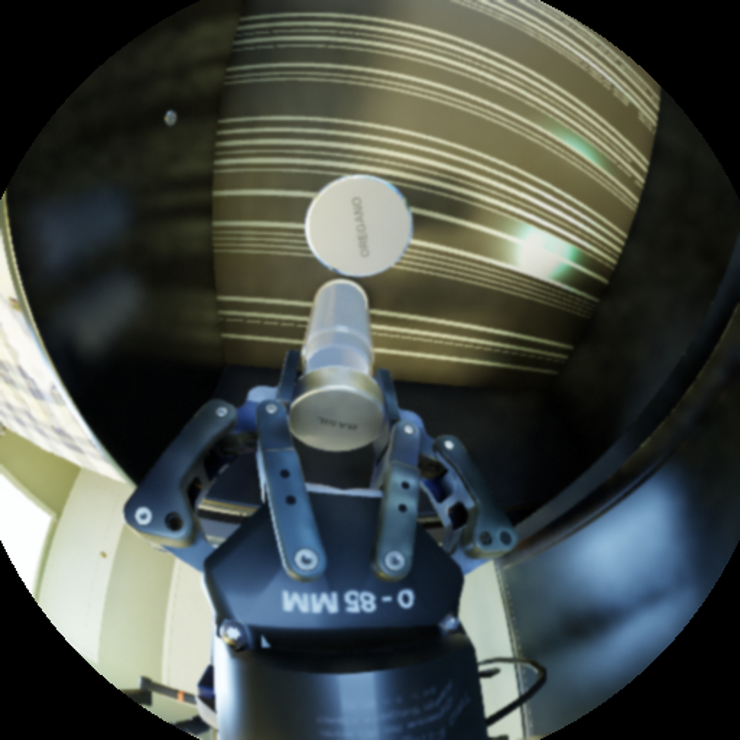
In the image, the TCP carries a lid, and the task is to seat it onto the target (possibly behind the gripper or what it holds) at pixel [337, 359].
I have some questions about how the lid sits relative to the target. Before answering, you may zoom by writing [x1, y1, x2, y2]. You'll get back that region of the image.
[260, 310, 420, 470]
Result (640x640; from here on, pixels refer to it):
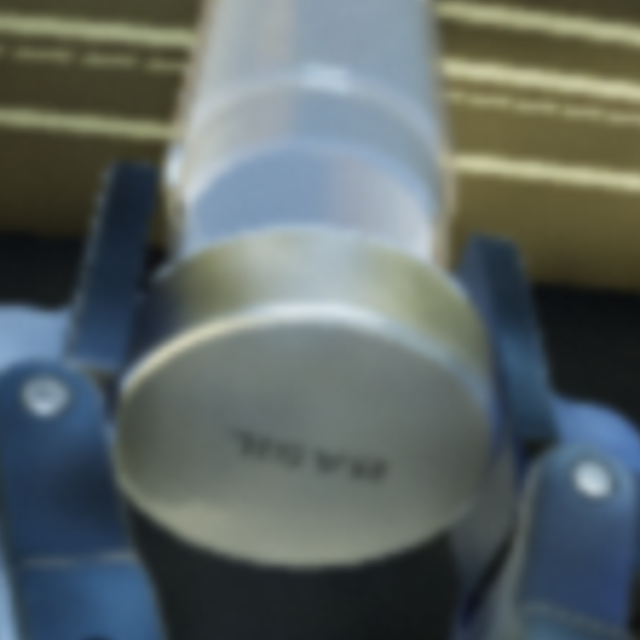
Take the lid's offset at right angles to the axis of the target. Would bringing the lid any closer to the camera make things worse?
Yes
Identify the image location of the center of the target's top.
(309, 200)
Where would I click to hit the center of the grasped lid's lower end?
(304, 370)
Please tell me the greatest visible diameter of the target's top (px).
287 px
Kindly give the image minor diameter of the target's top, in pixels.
226 px
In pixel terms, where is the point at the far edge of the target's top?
(304, 306)
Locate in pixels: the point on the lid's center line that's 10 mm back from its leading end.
(303, 433)
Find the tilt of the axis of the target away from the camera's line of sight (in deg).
38 degrees
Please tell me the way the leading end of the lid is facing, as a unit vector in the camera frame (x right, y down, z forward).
[-0.07, -0.63, 0.77]
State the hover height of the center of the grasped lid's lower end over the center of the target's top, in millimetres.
37.1 mm
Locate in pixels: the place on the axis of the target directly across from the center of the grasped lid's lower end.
(301, 388)
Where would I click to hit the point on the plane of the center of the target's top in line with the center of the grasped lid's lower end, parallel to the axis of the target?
(312, 183)
